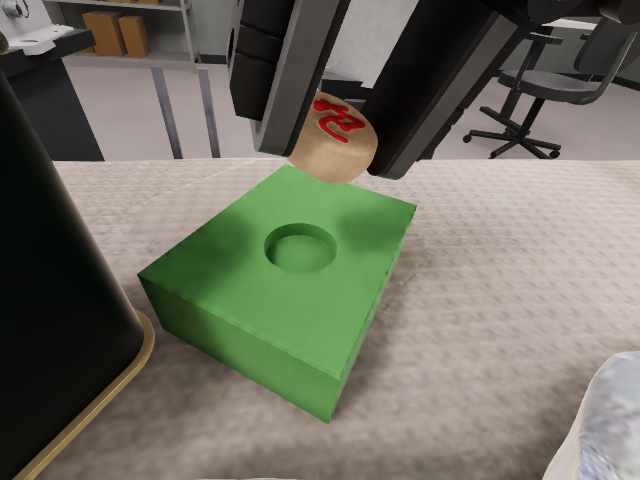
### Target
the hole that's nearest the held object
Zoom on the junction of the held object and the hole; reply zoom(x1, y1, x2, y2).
zoom(140, 50, 440, 350)
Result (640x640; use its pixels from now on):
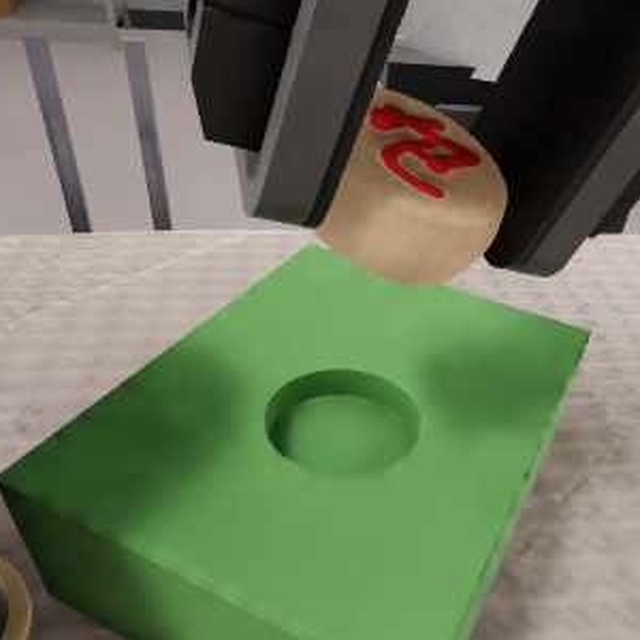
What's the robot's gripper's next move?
Swing the held object's rear end 19.3° left and 9.5° farther from the camera, pivoting on its leading end. Shift the held object 0.0036 m left and 0.0051 m farther from the camera. Then guide it straight in.
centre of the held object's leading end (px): (381, 218)
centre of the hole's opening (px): (343, 417)
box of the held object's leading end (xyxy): [286, 155, 467, 290]
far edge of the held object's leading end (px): (388, 168)
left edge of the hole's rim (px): (264, 412)
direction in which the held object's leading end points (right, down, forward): [-0.40, 0.57, 0.71]
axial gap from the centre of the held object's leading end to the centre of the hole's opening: 0.0373 m
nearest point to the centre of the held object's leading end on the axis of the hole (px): (353, 198)
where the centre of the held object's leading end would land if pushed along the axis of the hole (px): (364, 440)
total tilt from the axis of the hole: 21.4°
